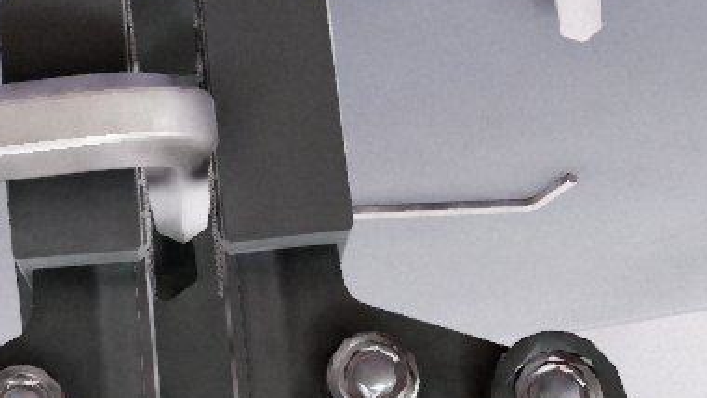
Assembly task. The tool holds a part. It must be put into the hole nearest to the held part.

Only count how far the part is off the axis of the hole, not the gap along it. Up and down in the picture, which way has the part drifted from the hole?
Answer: Up
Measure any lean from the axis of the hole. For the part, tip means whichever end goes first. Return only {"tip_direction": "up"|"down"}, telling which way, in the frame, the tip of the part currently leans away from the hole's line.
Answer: {"tip_direction": "down"}
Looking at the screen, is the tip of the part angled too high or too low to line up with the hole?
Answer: Too low
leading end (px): [180, 215]
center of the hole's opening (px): [162, 264]
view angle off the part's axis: 5 degrees
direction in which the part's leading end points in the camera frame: [0.01, 0.19, 0.98]
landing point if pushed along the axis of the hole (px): [182, 214]
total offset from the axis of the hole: 5.1 mm
